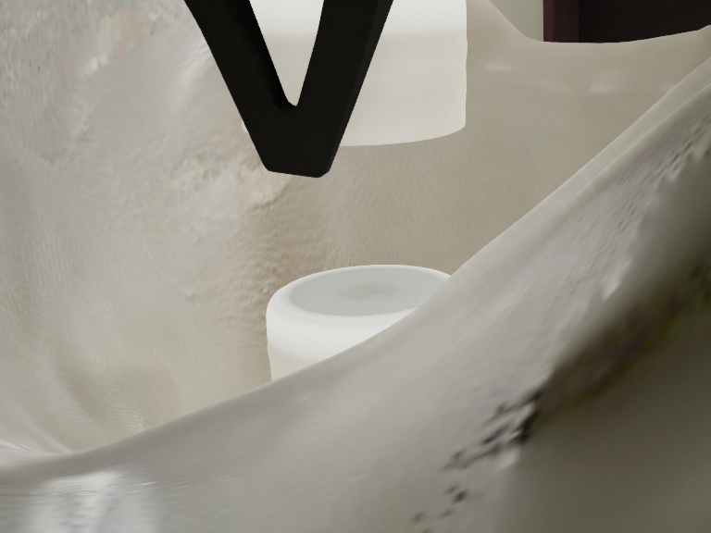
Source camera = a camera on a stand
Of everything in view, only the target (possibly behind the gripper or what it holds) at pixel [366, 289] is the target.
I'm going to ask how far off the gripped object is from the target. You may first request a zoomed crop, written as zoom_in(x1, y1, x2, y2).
zoom_in(160, 30, 490, 360)
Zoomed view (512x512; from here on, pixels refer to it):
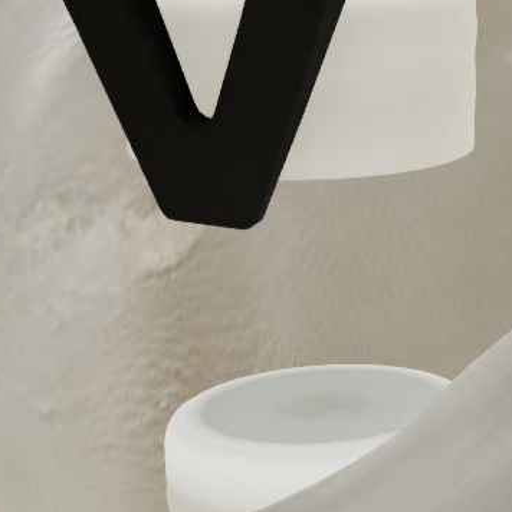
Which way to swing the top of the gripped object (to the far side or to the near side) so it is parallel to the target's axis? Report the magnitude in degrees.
far side, 3°
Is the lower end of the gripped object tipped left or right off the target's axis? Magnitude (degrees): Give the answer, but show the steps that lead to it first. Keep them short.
Lower end at [300, 144]
10 mm back along its center line: [299, 79]
If it were straight, that would be at [295, 79]
The difference has a component of 3.8 px right
At about 6.52 px/mm, that's 3.8 / 6.52 = 0.6 mm
Its top leans asin(0.6 / 10) = 3° that way, so its lower end points left
Answer: left, 3°
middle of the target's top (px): [320, 402]
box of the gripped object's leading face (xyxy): [127, 116, 473, 179]
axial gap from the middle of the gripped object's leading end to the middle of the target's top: 42.3 mm
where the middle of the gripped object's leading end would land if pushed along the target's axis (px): [320, 402]
